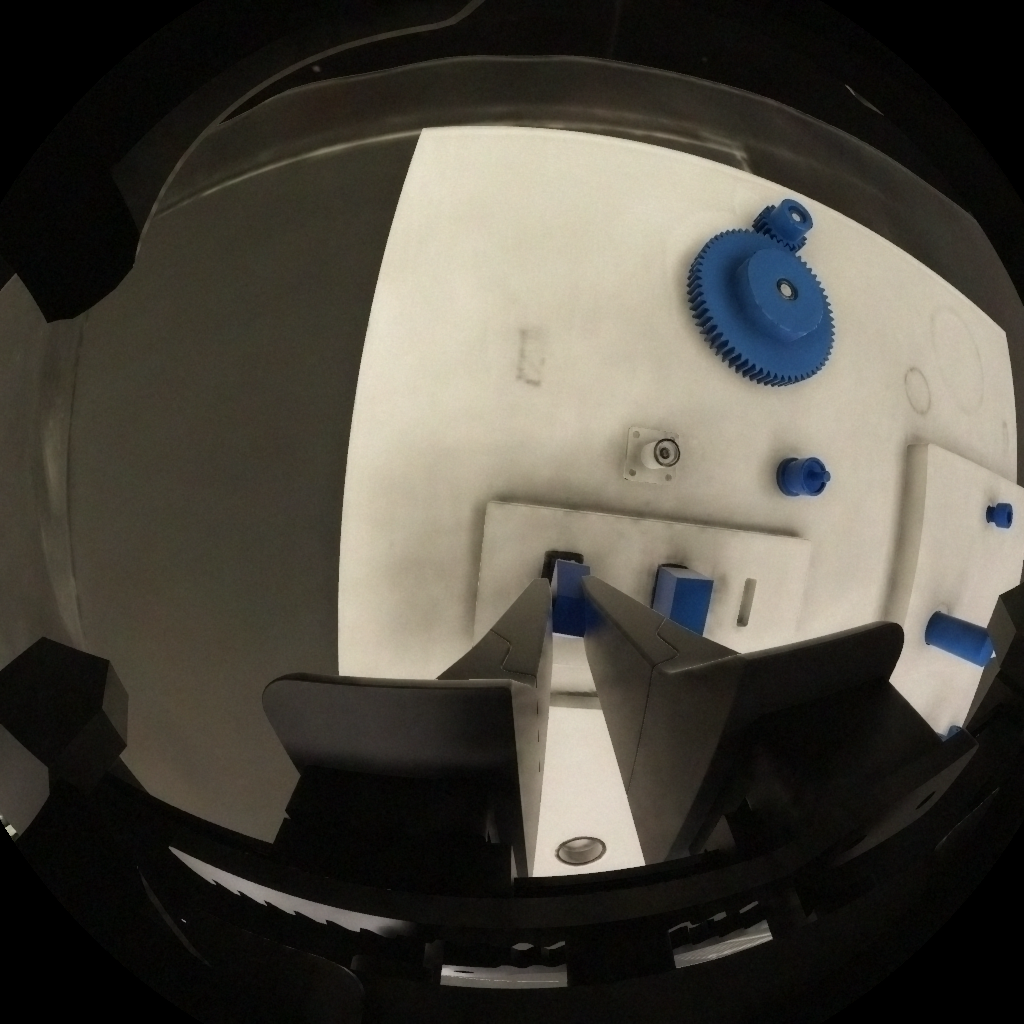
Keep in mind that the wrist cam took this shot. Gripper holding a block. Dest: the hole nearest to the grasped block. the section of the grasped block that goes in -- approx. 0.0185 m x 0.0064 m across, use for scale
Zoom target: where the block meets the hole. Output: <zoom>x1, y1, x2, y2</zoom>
<zoom>480, 510, 600, 630</zoom>
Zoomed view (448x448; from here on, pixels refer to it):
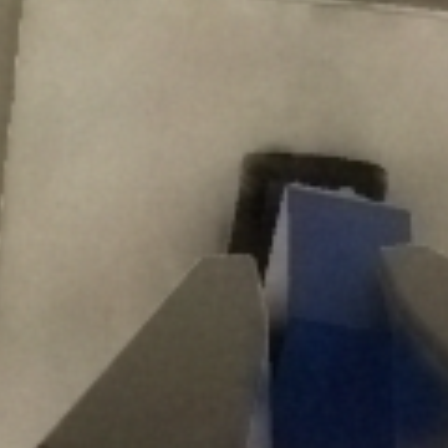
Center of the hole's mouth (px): [297, 298]
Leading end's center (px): [305, 298]
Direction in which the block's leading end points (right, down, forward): [0.03, -0.06, 1.00]
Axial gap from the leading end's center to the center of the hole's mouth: 0.3 mm
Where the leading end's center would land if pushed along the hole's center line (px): [304, 297]
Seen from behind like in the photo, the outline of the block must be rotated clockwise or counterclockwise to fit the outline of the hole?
counterclockwise
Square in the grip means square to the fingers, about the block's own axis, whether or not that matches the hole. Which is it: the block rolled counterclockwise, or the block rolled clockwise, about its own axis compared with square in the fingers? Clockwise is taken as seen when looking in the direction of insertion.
Clockwise
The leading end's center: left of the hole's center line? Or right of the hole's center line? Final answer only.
Right
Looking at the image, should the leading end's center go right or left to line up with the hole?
Left
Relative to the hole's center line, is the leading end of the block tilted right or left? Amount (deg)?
0°
